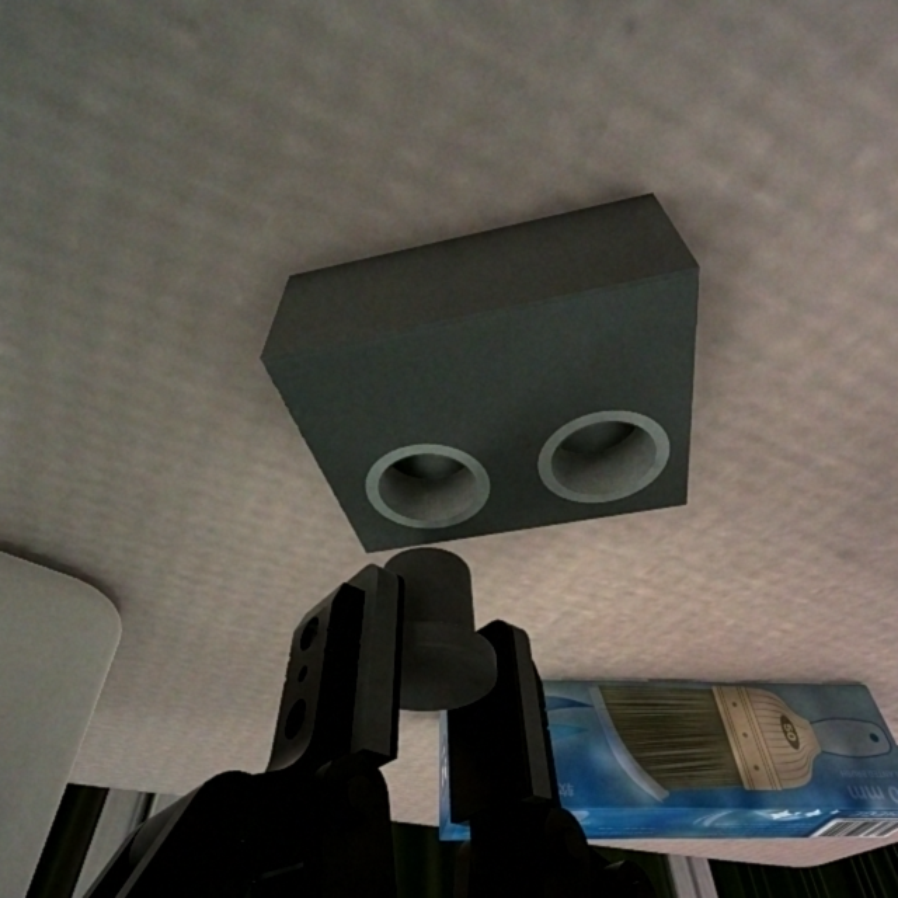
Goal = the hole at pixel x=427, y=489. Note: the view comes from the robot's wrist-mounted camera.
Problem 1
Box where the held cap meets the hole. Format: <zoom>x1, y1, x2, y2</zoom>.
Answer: <zoom>160, 370, 550, 760</zoom>
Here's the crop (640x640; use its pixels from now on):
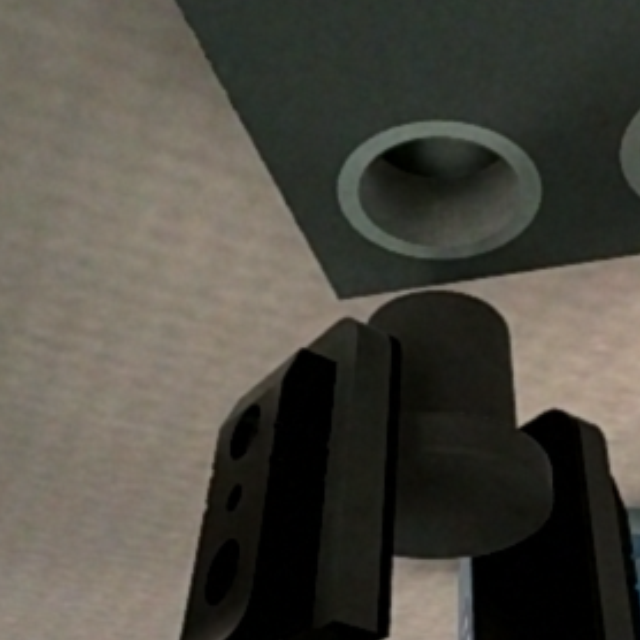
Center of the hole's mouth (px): [439, 194]
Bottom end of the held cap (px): [437, 329]
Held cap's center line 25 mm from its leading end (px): [434, 492]
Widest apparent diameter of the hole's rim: 164 px
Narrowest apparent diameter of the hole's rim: 110 px
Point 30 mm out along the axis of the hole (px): [436, 375]
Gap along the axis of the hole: 12.4 mm
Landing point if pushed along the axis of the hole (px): [438, 262]
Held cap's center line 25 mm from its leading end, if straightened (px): [433, 492]

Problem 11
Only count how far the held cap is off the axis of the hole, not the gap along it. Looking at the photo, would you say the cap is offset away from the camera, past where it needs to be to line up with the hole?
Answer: Yes

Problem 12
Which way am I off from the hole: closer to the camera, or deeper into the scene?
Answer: Deeper into the scene.
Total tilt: 0°
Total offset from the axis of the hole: 15.5 mm
